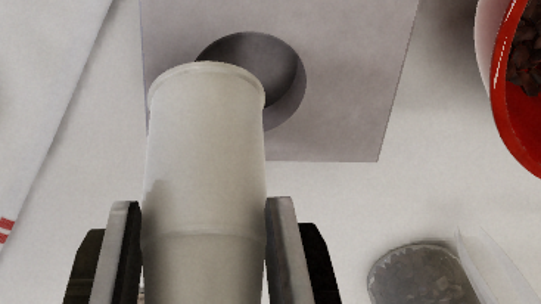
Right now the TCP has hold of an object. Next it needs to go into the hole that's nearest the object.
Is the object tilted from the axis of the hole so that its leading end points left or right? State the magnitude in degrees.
right, 1°
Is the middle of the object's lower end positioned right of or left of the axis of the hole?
left
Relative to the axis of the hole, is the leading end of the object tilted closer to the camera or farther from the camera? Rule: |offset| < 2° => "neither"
closer
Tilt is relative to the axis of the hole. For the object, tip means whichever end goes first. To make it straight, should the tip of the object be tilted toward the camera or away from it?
The tip should be tilted 22° away from the camera.
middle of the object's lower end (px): [206, 98]
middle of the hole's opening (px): [247, 86]
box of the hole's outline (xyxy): [187, 31, 306, 134]
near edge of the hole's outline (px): [244, 31]
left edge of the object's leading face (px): [149, 102]
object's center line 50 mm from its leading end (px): [207, 240]
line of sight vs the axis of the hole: 32°
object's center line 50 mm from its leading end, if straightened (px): [204, 204]
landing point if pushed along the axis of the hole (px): [206, 86]
